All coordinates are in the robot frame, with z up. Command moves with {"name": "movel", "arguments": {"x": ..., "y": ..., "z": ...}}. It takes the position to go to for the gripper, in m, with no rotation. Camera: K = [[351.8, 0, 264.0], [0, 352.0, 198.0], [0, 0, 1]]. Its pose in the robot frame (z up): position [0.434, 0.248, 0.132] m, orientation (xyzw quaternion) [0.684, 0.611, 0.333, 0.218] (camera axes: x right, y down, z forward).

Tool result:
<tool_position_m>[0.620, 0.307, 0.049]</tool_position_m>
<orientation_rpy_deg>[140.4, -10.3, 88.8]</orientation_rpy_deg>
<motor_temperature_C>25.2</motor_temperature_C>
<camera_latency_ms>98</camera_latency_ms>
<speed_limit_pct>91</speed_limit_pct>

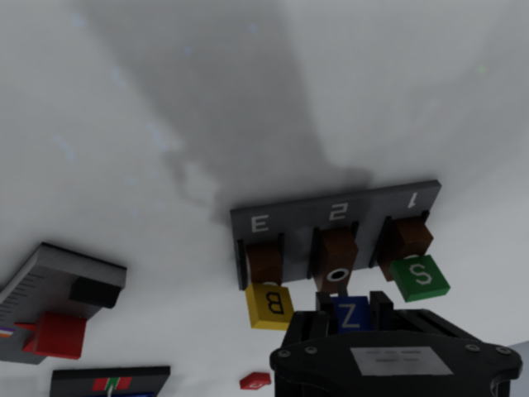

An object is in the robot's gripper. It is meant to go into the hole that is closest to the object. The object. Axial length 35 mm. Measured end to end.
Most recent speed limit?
91%
